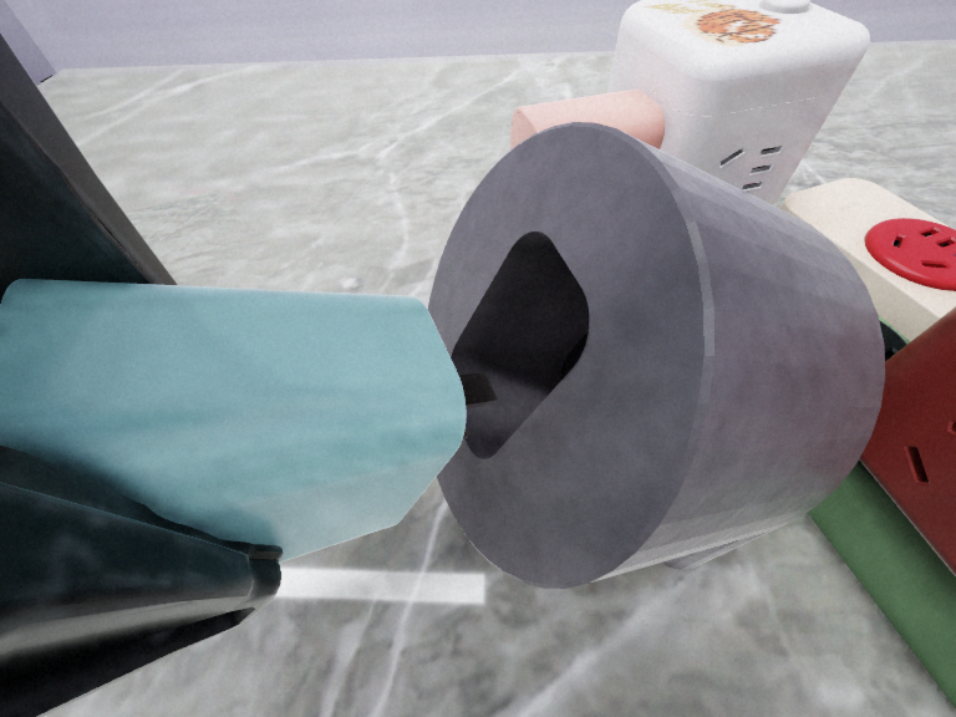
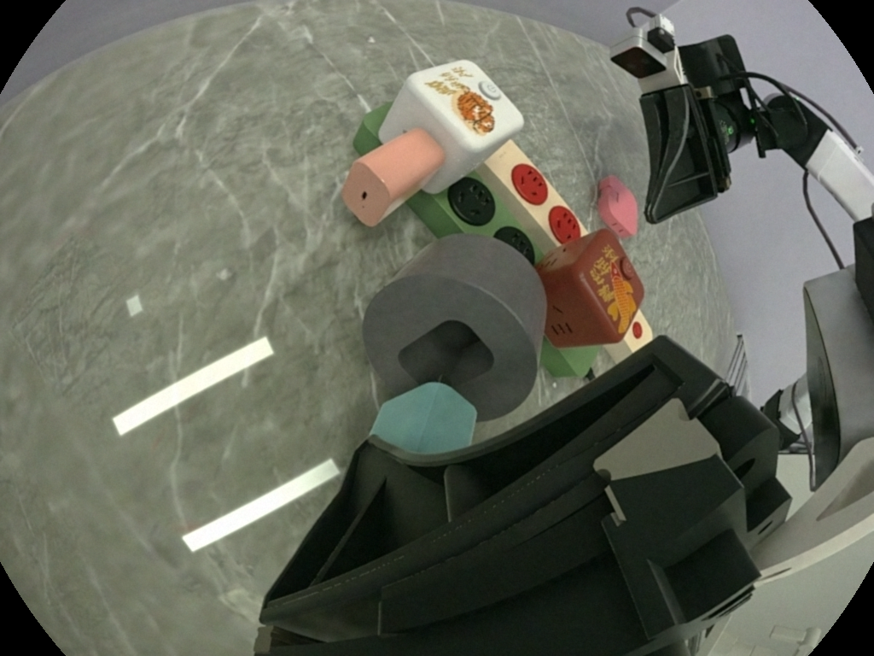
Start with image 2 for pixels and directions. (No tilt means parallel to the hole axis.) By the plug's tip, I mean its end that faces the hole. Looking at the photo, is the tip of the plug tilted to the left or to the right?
To the left.
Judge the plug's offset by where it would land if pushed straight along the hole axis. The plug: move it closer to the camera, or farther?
Closer
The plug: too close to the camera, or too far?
Too far
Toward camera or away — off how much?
11.0 mm away from the camera.
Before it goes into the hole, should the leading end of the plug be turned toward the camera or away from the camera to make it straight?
away
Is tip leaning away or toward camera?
toward
